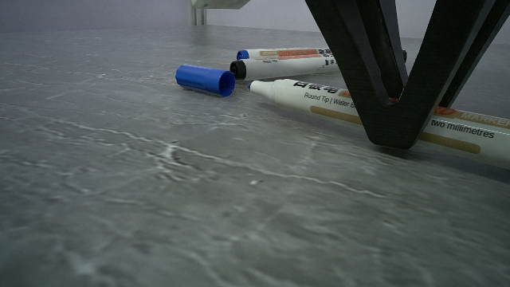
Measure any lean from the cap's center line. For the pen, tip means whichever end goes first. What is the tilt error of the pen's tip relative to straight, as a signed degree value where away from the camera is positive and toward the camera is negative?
+8°

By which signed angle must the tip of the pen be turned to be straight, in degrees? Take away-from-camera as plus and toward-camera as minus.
-8°

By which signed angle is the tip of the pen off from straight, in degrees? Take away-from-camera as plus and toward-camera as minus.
+8°

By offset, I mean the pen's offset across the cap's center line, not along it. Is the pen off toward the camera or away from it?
toward

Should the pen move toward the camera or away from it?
away

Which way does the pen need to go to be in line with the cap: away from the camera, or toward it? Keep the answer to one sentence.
It needs to go away from the camera.

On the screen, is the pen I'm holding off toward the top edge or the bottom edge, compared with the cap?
top

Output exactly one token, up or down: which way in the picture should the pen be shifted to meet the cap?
down
